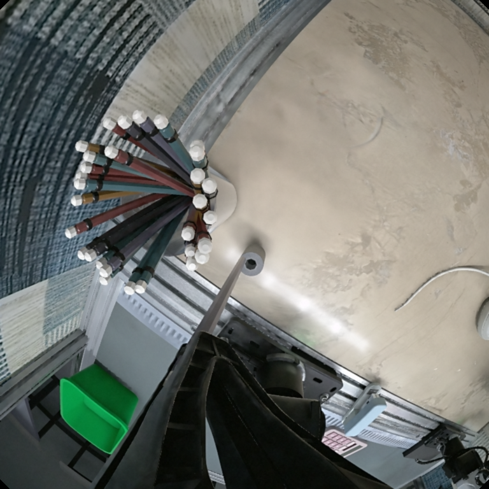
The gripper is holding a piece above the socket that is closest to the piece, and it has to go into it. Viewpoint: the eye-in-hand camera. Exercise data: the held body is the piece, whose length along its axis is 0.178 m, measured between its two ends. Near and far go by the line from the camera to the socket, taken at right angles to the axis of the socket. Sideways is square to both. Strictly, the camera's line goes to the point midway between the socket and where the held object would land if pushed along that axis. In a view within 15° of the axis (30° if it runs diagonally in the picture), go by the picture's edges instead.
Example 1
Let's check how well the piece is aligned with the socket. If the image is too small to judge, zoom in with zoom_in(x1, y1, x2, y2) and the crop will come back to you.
zoom_in(190, 200, 290, 300)
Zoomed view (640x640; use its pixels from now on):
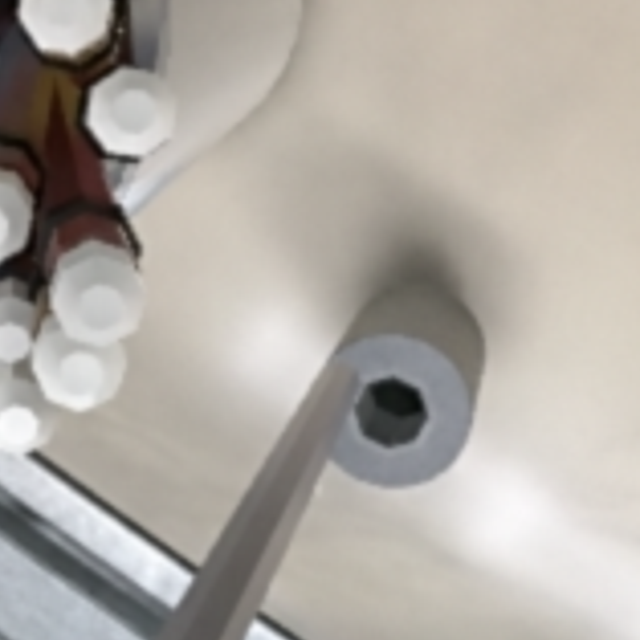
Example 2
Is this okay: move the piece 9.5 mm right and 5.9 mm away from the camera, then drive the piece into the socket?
Not yet. Tilt the piece's tail end 4 degrees away from the camera, pivoting on its leading end. Then make that move, and push it straight in.
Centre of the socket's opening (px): [391, 412]
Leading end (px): [339, 382]
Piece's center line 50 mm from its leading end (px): [292, 470]
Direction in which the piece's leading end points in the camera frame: [0.11, -0.15, 0.98]
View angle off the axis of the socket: 18 degrees
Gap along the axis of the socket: 15.8 mm
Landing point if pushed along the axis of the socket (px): [353, 356]
